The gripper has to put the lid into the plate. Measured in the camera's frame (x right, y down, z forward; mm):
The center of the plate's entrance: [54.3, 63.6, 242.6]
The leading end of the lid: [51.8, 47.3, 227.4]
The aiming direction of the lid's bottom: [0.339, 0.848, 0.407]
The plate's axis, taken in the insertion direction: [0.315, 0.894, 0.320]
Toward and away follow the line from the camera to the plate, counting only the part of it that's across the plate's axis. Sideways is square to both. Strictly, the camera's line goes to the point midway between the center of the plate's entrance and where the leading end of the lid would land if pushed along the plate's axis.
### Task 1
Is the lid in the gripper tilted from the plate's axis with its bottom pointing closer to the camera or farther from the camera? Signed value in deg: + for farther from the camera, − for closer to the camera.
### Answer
6

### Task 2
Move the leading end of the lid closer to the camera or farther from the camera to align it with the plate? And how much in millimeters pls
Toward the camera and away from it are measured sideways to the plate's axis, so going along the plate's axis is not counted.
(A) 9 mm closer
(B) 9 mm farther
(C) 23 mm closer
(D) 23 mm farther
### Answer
B

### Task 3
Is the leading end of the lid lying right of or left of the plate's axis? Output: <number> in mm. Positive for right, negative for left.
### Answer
4

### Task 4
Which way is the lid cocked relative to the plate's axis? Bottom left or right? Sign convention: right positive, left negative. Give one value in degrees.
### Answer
1
